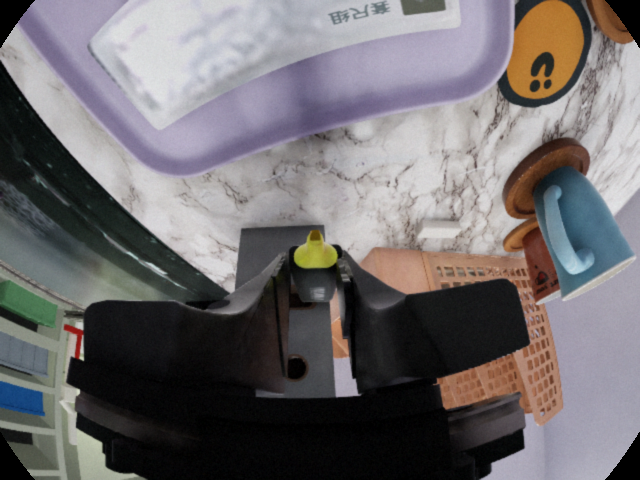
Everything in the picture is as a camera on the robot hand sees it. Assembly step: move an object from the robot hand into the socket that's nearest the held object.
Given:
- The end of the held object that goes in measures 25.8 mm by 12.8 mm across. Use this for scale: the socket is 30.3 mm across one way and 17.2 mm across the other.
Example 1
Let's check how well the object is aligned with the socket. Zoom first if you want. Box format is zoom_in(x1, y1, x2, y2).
zoom_in(230, 180, 390, 340)
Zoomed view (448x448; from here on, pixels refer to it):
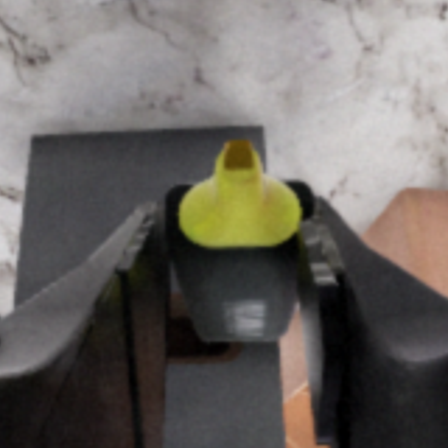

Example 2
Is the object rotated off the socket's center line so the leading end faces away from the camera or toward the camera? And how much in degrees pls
away, 3°

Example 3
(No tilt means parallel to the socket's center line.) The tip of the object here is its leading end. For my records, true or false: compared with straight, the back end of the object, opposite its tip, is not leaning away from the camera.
True

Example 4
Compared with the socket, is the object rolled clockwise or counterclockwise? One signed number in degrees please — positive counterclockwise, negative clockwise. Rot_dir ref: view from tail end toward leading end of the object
0

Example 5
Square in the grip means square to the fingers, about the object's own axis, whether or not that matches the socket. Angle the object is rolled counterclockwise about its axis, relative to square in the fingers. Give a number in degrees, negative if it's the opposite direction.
0

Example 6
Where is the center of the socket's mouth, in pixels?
(175, 328)

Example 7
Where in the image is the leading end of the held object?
(242, 321)

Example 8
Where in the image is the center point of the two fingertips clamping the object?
(237, 192)

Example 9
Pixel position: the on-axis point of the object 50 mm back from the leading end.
(240, 258)

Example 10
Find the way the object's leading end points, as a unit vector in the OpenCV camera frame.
[-0.01, 0.46, 0.89]

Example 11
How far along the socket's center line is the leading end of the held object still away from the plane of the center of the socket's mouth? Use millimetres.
0 mm

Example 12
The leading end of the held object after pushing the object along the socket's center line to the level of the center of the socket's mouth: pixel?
(242, 321)

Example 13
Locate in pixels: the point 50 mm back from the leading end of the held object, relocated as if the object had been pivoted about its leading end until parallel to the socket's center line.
(240, 246)
